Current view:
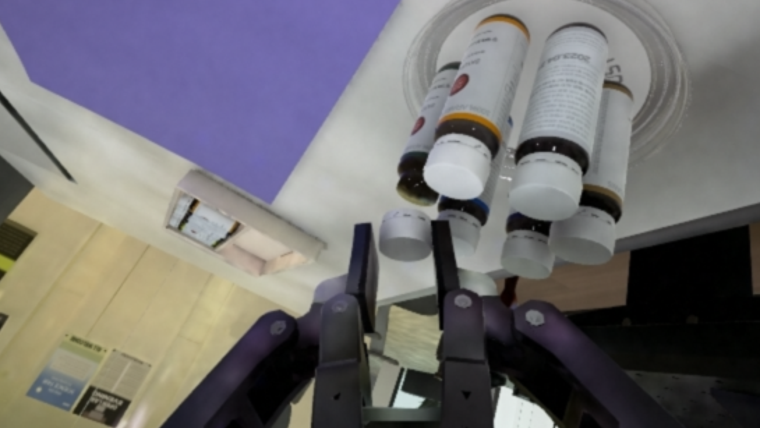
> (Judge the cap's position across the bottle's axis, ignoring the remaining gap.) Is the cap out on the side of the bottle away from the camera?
Yes

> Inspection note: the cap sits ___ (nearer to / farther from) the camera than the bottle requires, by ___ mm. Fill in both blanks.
Farther from, 3 mm

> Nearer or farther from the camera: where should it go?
nearer

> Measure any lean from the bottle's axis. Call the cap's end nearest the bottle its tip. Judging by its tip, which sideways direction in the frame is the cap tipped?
Left

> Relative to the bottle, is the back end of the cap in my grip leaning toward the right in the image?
Yes

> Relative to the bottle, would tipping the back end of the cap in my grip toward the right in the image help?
No

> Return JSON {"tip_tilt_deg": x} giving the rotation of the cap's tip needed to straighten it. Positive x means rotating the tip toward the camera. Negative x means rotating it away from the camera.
{"tip_tilt_deg": 8}

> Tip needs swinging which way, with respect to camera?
Toward the camera.
